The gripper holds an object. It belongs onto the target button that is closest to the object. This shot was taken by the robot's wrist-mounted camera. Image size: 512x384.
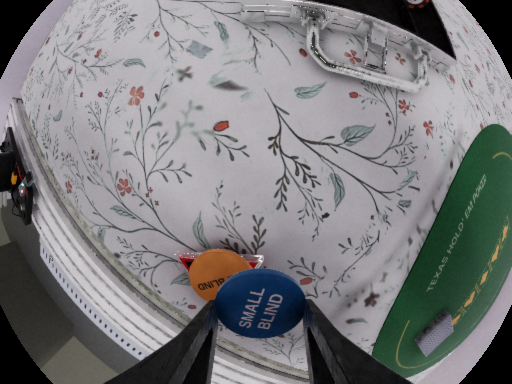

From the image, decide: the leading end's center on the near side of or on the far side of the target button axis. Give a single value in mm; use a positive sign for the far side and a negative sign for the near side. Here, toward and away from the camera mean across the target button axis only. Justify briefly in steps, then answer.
Leading end at (260, 304), target button at (220, 282)
Gap along the axis ≈ 30.2 mm
Pushed straight on, it lands at (261, 276)
Its miss has a component of 14.0 px to the near side
Scale that way ≈ 1.14 px/mm
Offset = 14.0 / 1.14 = 12.3 mm
Answer: -12.3
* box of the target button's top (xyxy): [188, 251, 254, 307]
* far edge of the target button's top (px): (217, 306)
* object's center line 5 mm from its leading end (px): (260, 310)
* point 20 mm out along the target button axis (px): (214, 299)
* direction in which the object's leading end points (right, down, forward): [0.02, -0.12, 0.99]
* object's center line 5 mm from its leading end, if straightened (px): (260, 310)
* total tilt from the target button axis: 2°
